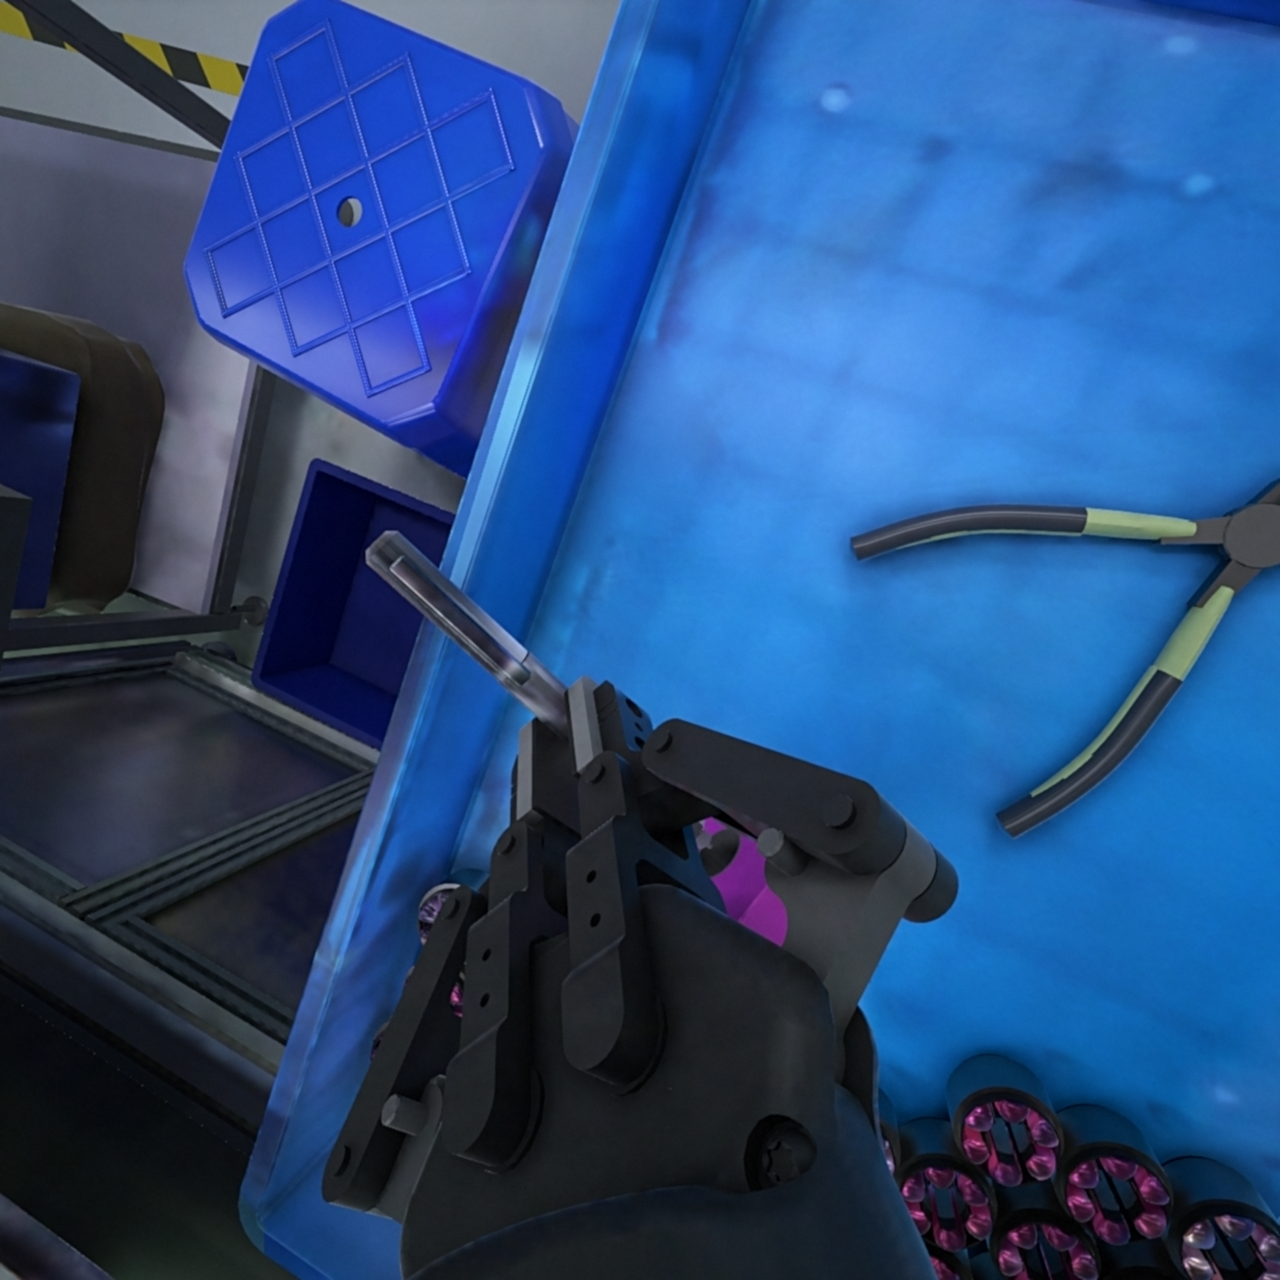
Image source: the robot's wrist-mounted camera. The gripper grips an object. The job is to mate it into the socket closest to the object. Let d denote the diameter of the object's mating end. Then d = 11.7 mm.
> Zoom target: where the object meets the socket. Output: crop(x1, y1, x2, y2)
crop(660, 800, 770, 910)
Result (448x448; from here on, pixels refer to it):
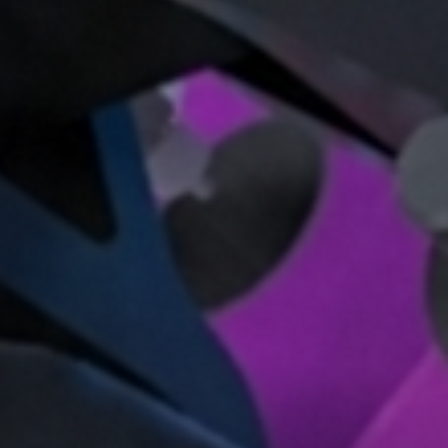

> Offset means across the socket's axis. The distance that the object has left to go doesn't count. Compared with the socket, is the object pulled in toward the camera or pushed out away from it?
Pulled in
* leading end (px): (211, 194)
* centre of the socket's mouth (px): (234, 214)
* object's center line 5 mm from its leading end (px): (168, 154)
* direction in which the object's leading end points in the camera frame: [0.68, 0.67, 0.30]
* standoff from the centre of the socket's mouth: 3.8 mm
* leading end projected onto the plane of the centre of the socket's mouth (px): (244, 225)
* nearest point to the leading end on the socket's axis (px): (201, 184)
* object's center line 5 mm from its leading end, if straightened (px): (168, 153)
